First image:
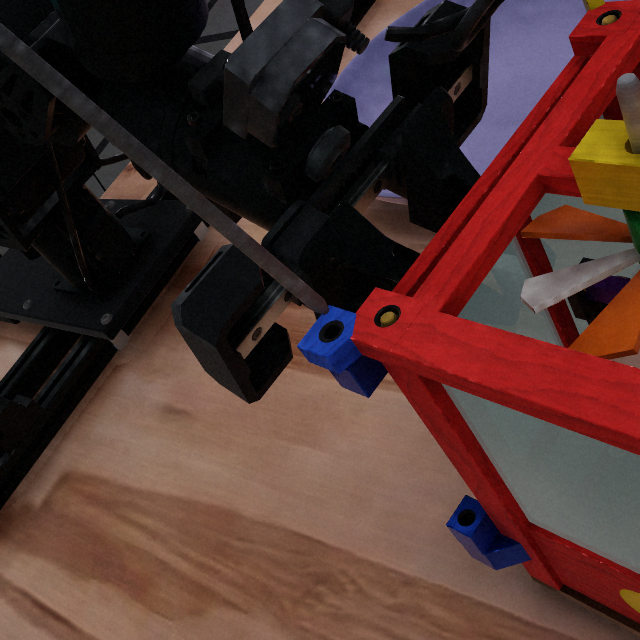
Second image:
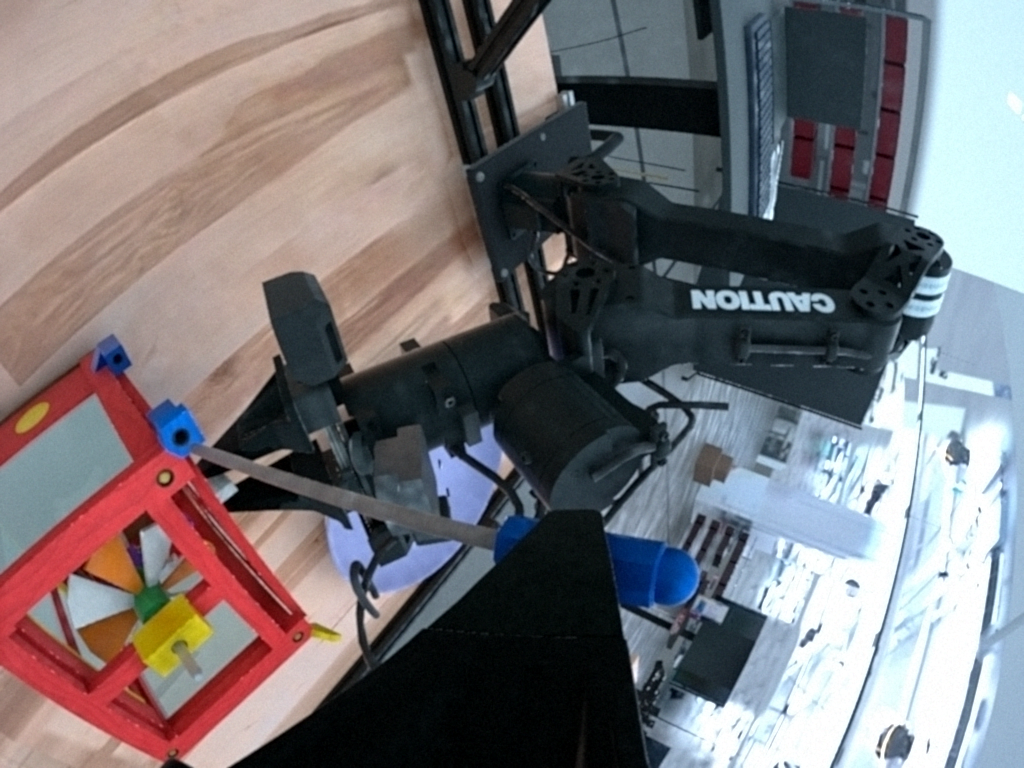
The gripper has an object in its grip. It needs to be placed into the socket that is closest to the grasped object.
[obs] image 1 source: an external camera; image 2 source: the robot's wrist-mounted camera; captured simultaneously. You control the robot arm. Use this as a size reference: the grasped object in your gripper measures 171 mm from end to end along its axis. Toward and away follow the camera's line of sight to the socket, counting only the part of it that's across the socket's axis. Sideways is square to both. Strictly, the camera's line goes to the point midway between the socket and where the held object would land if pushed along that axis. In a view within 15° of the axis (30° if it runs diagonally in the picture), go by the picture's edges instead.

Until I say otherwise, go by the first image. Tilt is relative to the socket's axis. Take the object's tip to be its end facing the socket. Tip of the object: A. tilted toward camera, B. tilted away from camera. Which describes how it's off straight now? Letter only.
A
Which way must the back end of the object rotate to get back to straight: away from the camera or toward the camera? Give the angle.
Toward the camera, 8°
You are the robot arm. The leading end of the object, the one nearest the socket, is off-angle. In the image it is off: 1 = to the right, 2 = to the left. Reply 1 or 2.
1
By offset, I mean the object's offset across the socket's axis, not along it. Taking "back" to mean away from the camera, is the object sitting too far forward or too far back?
too far back
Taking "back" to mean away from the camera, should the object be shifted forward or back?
forward
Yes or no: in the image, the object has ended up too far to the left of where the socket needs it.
No
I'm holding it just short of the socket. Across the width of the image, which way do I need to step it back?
To the left.
